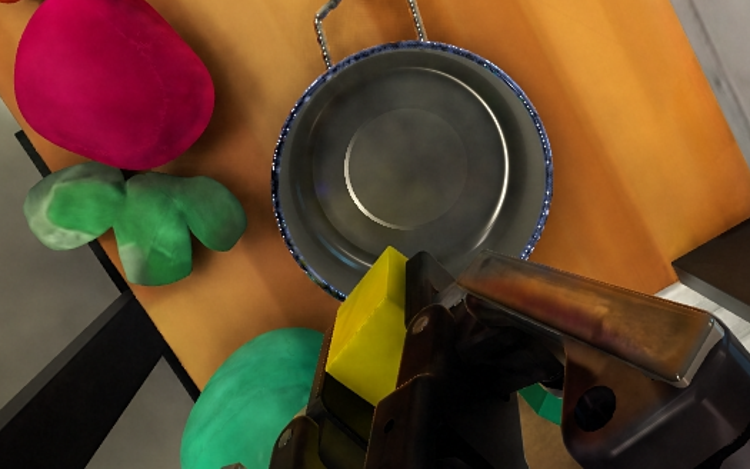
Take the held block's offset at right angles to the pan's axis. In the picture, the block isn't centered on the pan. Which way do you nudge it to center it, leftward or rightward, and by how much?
Rightward, 14.9 mm
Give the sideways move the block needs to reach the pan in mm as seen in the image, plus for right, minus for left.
+14.9 mm
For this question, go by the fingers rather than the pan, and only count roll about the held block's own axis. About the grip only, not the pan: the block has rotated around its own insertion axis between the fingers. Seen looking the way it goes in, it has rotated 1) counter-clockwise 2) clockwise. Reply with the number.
1
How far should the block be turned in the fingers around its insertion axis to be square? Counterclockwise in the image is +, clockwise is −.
-7.6°
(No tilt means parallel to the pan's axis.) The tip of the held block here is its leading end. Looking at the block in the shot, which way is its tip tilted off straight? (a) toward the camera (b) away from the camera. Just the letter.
a
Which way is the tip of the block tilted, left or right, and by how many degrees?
Right, 2.5 degrees
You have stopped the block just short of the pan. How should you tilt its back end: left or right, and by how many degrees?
Right, 2.5°
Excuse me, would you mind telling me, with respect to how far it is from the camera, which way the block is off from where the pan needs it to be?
Too far from the camera
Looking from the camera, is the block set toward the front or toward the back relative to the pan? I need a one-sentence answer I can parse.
It is set toward the back.
